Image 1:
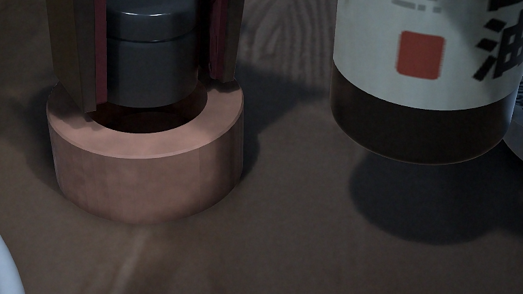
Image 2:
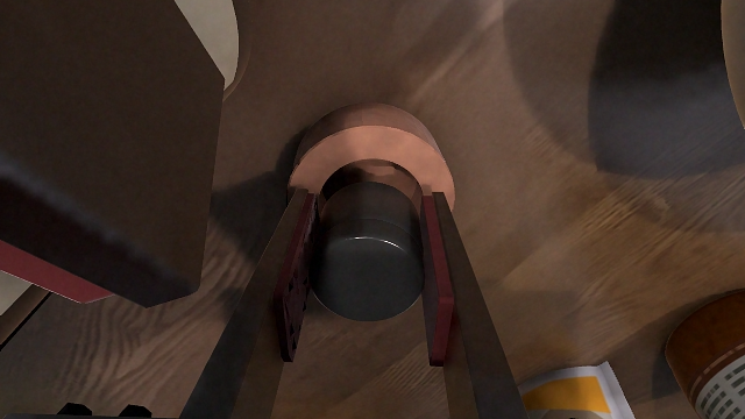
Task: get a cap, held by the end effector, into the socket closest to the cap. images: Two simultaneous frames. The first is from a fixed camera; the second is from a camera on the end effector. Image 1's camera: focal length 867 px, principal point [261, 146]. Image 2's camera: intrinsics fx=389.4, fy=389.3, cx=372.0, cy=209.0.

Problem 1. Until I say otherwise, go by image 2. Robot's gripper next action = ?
Tilt the cap's back end 4 degrees right, pivoting on its leading end. Shift the cap 1.0 mm right and 4.2 mm closer to the camera. Then push it straight in.
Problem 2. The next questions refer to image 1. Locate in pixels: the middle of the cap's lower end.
[140, 76]
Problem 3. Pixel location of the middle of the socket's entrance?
[145, 97]
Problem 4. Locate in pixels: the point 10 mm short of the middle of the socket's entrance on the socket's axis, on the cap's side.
[143, 66]
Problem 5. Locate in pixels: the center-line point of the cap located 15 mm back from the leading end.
[141, 28]
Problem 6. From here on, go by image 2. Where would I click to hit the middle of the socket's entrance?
[371, 207]
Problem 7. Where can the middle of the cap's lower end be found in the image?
[369, 225]
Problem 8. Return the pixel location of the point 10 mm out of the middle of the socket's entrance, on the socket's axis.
[372, 225]
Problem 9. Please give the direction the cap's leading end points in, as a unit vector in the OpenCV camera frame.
[0.03, -0.52, 0.86]
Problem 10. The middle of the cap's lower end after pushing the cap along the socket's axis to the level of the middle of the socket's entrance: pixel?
[369, 218]
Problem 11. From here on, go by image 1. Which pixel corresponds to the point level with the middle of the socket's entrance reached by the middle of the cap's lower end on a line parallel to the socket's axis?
[141, 89]
